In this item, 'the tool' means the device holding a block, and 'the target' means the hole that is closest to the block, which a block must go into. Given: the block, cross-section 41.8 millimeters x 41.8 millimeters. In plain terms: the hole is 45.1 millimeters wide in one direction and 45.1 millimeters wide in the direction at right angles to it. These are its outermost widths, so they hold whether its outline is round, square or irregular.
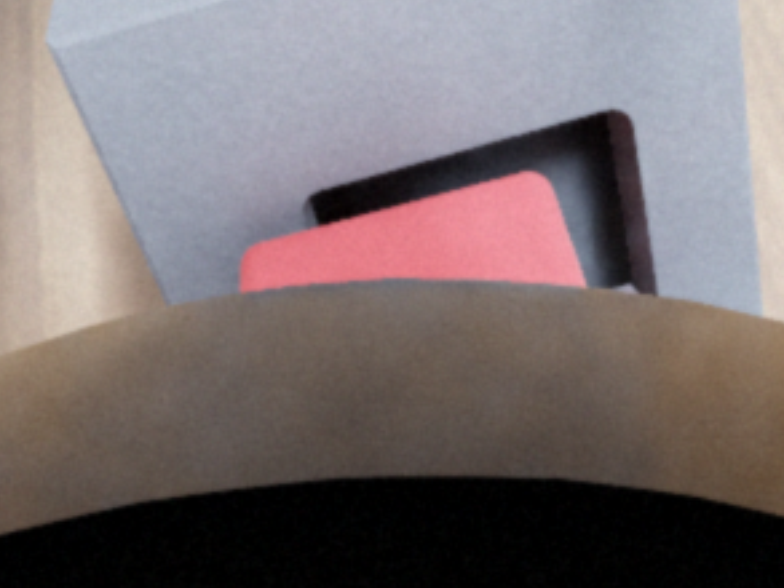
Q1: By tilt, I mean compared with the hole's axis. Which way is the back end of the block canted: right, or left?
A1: It's canted left.
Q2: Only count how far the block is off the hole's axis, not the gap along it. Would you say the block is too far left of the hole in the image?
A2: Yes
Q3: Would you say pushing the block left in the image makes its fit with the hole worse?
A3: Yes
